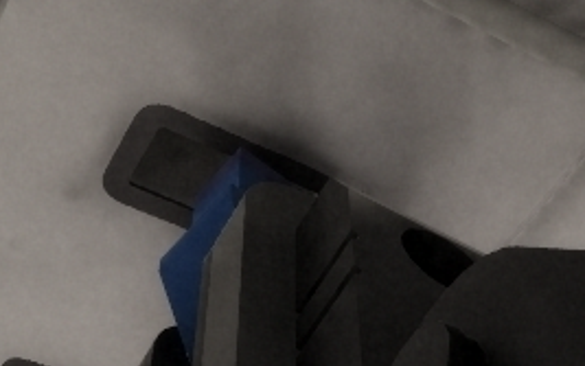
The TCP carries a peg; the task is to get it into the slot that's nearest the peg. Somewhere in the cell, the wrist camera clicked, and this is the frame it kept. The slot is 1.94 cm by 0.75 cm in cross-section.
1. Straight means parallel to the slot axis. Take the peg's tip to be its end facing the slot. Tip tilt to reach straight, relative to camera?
9° toward the camera.
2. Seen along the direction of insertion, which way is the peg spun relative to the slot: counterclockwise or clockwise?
It's spun clockwise.
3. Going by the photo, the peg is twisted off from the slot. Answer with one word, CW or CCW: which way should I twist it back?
CCW
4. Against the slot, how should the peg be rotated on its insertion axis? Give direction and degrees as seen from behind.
Anticlockwise 11°
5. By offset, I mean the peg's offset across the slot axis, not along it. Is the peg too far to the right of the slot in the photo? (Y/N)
Y
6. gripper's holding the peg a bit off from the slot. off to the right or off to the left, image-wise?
to the right
